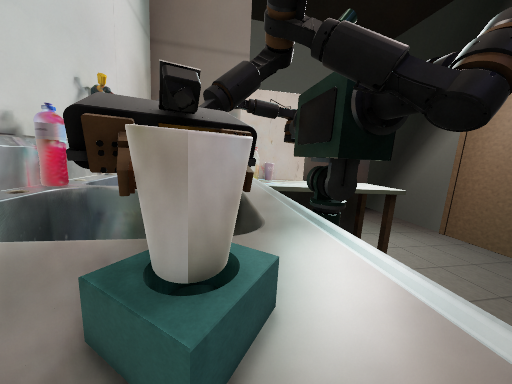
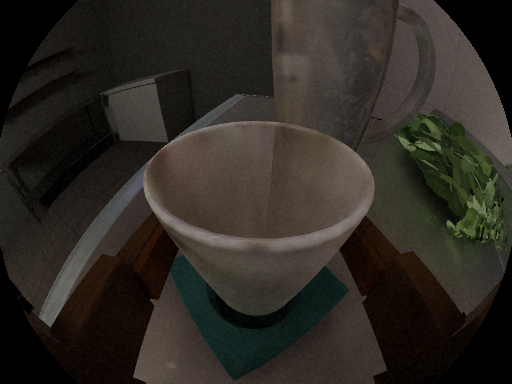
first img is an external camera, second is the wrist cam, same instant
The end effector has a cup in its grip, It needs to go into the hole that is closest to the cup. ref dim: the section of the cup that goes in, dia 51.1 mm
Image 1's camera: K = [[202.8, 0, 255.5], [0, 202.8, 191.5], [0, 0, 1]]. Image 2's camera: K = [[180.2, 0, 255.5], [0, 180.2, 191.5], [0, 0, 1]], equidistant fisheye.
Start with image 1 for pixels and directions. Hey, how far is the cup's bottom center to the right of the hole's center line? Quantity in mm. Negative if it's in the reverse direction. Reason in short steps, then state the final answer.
Bottom at (191, 259), hole at (194, 265)
Gap along the axis ≈ 4.7 mm
Pushed straight in, it lands at (191, 266)
Its miss has a component of 2.6 px left
Scale that way ≈ 1.69 px/mm
Offset = 2.6 / 1.69 = 1.5 mm
Answer: -1.5
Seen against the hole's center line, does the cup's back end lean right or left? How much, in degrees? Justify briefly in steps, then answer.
Bottom at (191, 259)
50 mm back along its center line: (193, 179)
If it were straight, that would be at (191, 178)
The difference has a component of 1.7 px right
At about 1.86 px/mm, that's 1.7 / 1.86 = 0.9 mm
Its back end leans asin(0.9 / 50) = 1° that way, so its bottom points left
Answer: 1 degree right
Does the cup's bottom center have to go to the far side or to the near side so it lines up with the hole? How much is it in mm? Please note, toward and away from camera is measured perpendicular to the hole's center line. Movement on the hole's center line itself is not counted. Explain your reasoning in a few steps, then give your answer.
Image 1: bottom at (191, 259), hole at (194, 265)
Image 2: bottom at (256, 279), hole at (253, 282)
Let g be the gap along the axis, d the offset away from image 1's camera, and s the offset to the right in image 1
s ≈ -1.5 mm
In image 1 it looks 3.8 mm out along the axis: 0.87 g + 0.49 d = 3.8
In image 2 it looks 1.6 mm out along the axis: 0.3 g - 0.94 d + 0.16 s = 1.6
Solving: g = 4.6 mm, d = -0.5 mm
Answer: 0.5 mm to the far side
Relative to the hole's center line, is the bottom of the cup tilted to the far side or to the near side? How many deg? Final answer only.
6 degrees to the far side
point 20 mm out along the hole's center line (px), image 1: (194, 235)
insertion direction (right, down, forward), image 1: [-0.05, 0.98, 0.17]
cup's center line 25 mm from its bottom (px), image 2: (256, 256)
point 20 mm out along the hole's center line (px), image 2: (253, 270)
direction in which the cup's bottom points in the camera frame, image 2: [-0.01, 0.79, 0.61]
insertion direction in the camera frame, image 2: [-0.01, 0.72, 0.69]
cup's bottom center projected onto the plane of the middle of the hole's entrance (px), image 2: (256, 281)
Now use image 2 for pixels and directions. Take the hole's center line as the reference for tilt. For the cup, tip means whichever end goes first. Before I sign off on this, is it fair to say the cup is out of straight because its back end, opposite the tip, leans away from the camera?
Yes
